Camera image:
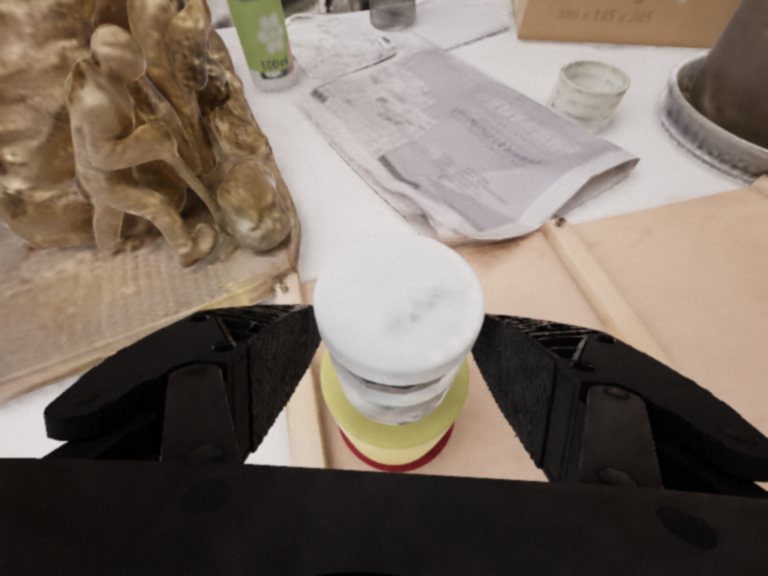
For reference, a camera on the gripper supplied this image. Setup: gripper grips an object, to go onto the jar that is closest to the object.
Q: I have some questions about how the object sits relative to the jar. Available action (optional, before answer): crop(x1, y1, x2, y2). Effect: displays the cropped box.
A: crop(270, 190, 540, 460)
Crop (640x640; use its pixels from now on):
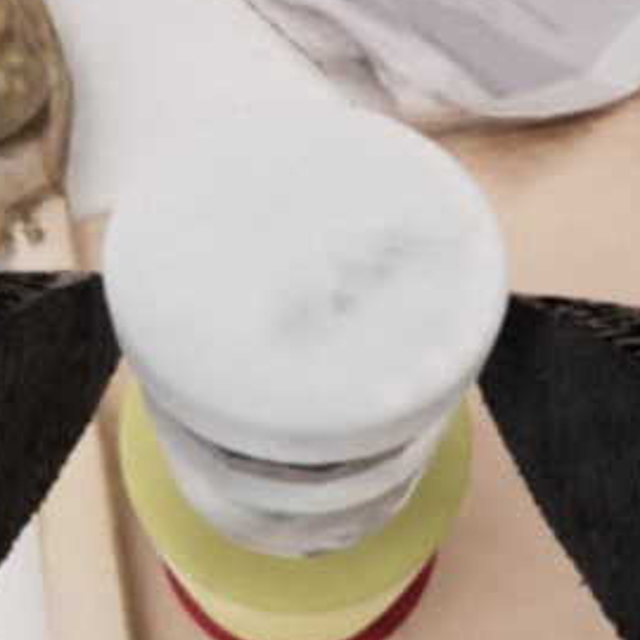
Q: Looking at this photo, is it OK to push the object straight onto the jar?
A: No. Swing the object's back end 5.5° nearer to the camera, pivoting on its bottom. Move the object 0.8 mm nearer to the camera. Then push it straight on.
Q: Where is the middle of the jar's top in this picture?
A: (302, 311)
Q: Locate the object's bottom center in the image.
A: (303, 279)
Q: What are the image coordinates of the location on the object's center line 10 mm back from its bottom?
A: (306, 240)
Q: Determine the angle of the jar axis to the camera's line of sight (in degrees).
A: 26.4
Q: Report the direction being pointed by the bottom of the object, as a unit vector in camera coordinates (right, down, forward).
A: [-0.02, 0.61, 0.79]
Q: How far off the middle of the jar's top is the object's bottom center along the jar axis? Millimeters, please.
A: 9.7 mm
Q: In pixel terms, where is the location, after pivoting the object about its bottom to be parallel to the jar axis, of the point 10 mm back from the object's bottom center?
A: (305, 246)
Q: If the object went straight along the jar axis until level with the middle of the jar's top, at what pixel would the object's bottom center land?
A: (301, 307)
